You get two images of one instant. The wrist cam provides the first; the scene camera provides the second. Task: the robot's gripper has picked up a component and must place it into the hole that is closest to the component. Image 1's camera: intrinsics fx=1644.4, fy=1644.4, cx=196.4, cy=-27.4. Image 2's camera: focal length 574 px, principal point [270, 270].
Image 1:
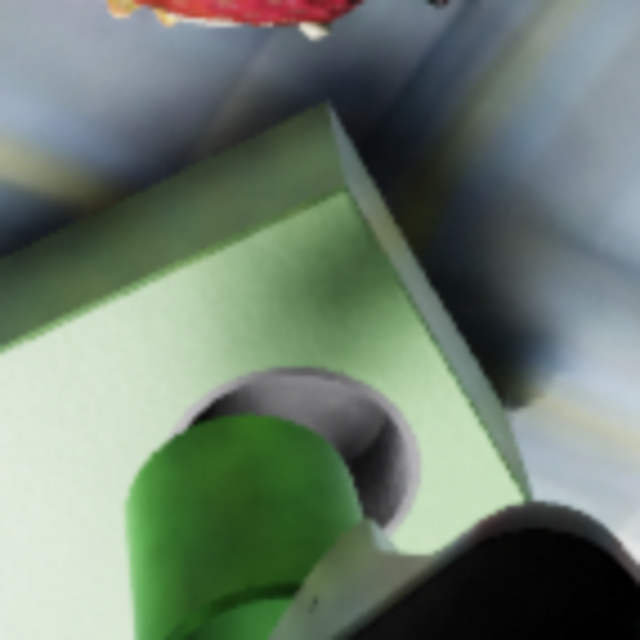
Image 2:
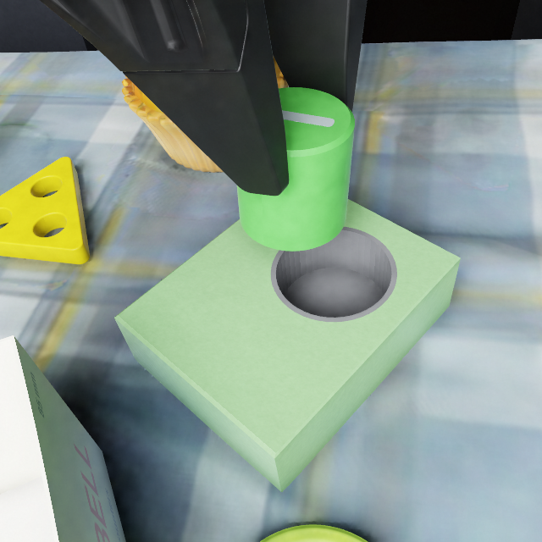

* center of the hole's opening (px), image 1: [290, 475]
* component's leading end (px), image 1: [239, 505]
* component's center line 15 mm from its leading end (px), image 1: [256, 594]
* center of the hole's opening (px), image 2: [333, 270]
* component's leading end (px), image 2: [292, 216]
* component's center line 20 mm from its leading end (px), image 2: [292, 153]
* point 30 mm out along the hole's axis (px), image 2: [332, 189]
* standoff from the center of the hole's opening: 16.0 mm
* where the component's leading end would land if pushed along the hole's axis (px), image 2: [296, 256]
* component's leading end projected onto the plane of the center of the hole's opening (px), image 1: [232, 421]
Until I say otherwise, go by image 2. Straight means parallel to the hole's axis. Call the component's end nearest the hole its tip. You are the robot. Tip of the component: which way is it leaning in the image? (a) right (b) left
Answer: b
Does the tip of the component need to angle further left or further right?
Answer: Further right
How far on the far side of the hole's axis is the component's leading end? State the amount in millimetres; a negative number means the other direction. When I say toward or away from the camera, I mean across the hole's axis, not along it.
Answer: 6.0
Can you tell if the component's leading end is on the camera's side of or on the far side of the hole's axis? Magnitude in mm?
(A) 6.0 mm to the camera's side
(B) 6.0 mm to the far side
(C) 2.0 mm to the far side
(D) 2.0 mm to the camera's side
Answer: B
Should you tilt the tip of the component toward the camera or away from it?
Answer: away
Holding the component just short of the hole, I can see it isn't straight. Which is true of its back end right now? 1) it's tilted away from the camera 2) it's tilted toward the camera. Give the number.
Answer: 1
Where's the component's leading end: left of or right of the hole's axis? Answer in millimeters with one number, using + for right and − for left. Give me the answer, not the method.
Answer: -10.2
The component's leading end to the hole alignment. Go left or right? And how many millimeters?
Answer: 10.2 mm right
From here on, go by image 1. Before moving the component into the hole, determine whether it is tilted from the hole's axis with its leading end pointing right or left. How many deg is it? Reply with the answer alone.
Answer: 4° left
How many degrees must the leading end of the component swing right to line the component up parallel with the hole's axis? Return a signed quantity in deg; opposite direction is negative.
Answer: 4
